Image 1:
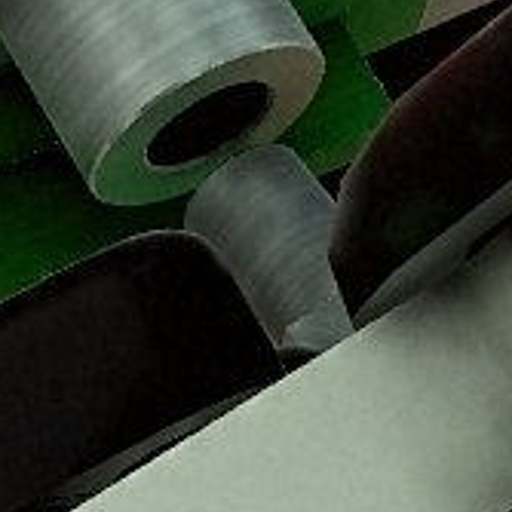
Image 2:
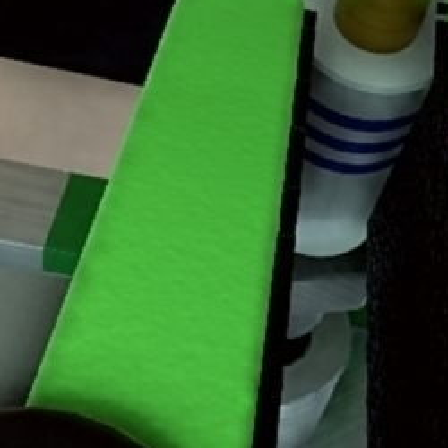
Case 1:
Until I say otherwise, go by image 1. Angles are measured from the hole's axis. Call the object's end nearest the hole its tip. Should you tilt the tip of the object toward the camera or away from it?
toward

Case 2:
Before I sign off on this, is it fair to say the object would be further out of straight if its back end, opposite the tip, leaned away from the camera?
No

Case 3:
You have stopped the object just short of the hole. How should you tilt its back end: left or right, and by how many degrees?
Left, 7°
